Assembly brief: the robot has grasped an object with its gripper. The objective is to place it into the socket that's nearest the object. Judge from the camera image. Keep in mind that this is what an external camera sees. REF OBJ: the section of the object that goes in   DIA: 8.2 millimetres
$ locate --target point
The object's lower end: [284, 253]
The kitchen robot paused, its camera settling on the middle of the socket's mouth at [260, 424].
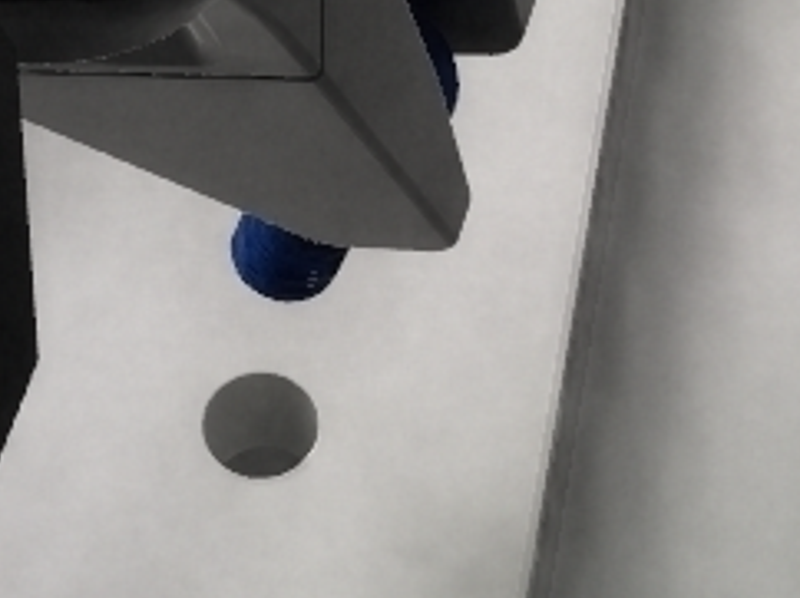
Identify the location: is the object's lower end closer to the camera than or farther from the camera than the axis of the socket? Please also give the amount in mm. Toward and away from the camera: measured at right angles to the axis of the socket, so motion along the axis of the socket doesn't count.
4.5 mm farther
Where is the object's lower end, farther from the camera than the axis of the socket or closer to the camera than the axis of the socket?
Farther
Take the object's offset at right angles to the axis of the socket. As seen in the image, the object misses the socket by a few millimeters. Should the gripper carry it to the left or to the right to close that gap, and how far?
To the left, 2.5 mm
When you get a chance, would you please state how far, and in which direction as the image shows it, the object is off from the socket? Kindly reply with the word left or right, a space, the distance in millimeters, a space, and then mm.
right 2.5 mm
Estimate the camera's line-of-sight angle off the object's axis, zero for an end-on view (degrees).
28
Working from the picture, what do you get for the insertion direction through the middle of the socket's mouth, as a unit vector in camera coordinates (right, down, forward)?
[0.01, 0.45, 0.89]
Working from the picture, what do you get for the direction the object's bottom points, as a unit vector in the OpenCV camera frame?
[-0.20, 0.41, 0.89]
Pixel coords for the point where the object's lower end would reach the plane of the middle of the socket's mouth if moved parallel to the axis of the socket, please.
[289, 372]
